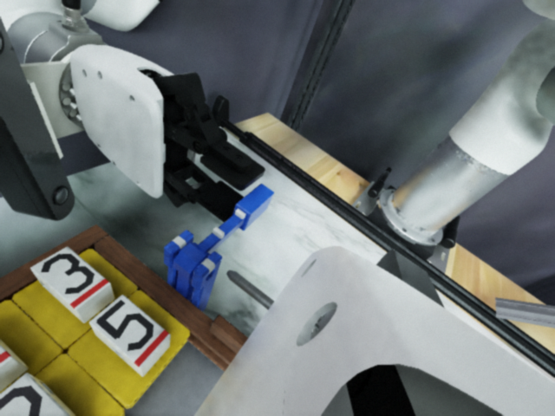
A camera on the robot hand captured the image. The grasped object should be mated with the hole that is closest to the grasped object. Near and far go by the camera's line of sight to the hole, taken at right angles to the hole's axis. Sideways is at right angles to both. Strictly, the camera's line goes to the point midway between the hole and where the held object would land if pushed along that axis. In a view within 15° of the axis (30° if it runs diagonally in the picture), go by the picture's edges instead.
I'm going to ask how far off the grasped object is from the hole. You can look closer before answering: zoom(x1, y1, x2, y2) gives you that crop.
zoom(170, 220, 270, 320)
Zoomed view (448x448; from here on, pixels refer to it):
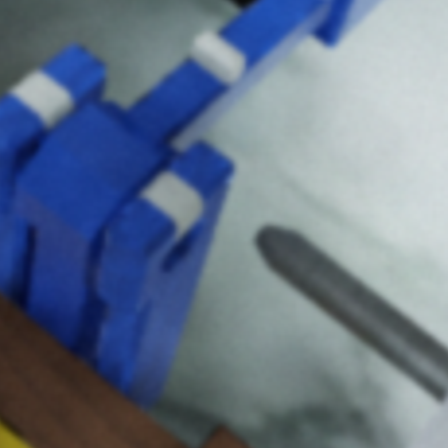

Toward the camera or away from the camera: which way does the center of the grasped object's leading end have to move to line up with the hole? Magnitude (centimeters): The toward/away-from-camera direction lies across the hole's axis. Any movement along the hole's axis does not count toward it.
Unclear from this view: somewhere between 0.00 cm and 1.10 cm away. A closer look or another angle would help.

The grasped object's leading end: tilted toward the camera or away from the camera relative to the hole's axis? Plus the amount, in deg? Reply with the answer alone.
toward, 0.1°

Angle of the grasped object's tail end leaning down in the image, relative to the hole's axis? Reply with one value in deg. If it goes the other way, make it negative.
-0.2

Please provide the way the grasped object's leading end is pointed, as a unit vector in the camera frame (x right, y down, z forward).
[-0.81, -0.57, 0.16]

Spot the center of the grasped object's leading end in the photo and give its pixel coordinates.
(259, 231)

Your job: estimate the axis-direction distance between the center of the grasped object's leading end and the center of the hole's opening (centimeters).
0.79 cm

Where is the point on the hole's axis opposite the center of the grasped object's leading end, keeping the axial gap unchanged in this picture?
(226, 282)

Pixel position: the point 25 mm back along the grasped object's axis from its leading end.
(408, 347)

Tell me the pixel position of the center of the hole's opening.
(181, 246)
